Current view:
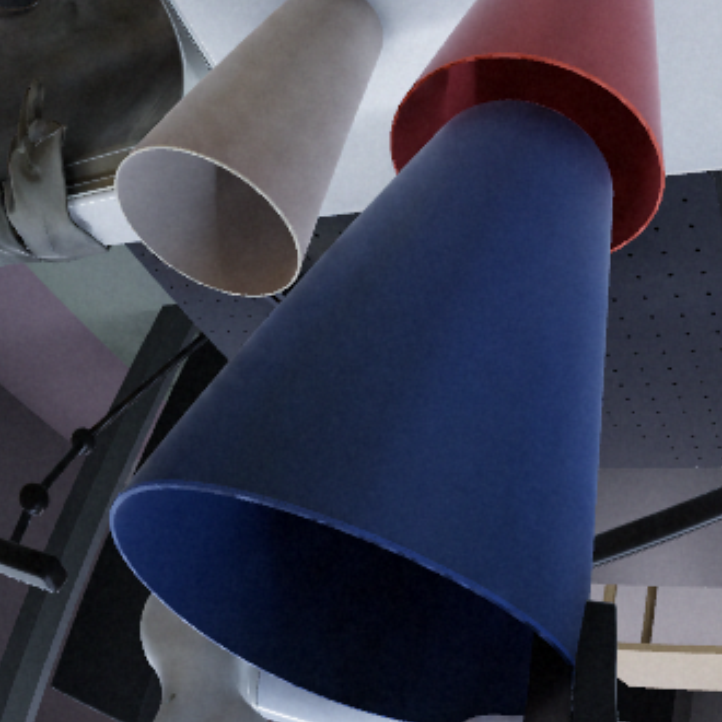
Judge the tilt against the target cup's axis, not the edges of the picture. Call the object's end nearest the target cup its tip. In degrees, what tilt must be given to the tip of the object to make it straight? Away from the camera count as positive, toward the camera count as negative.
-11°
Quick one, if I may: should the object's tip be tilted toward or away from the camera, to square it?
Toward
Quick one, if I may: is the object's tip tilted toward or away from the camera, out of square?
Away
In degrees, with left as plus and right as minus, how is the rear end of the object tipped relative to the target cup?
+4°
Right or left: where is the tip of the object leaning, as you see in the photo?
right
